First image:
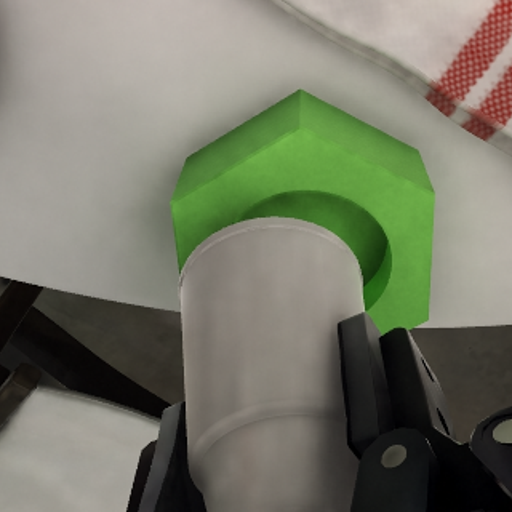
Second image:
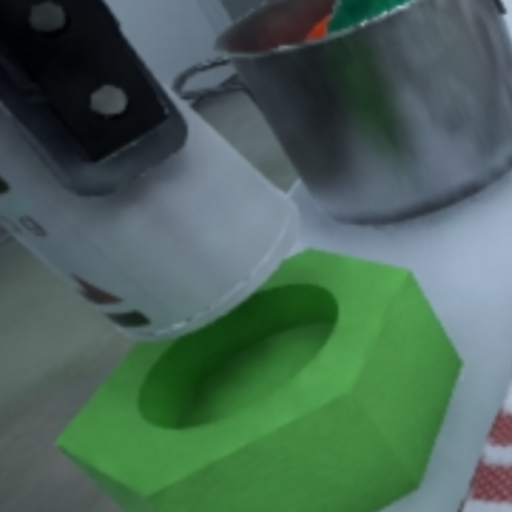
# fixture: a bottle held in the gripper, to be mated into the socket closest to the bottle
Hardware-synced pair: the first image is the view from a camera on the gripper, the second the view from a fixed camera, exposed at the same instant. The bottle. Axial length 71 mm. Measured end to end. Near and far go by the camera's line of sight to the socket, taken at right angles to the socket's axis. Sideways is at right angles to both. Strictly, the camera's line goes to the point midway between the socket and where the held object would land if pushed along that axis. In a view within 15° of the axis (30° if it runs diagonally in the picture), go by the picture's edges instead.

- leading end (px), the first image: (271, 288)
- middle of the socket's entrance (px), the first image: (305, 265)
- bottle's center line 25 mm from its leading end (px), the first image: (276, 358)
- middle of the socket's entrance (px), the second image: (240, 349)
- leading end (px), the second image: (211, 264)
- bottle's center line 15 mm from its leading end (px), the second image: (162, 215)
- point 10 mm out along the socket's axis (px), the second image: (215, 316)
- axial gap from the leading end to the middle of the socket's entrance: 17.7 mm
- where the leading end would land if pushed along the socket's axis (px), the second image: (255, 323)
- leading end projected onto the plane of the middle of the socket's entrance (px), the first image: (273, 253)
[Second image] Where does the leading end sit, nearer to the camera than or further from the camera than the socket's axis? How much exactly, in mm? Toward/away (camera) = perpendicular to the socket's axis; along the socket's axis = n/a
7.4 mm further
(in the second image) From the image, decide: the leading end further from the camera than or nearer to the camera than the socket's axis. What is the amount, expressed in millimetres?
7.4 mm further
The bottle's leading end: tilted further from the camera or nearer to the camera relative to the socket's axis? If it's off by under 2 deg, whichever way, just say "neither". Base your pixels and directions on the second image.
further
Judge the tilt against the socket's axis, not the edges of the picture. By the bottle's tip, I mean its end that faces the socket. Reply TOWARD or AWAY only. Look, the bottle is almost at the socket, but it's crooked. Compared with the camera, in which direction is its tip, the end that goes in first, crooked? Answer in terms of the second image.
AWAY
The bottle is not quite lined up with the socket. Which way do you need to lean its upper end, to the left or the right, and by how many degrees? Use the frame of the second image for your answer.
To the right, 8°
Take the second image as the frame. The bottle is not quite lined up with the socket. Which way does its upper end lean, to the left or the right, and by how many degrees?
To the left, 8°
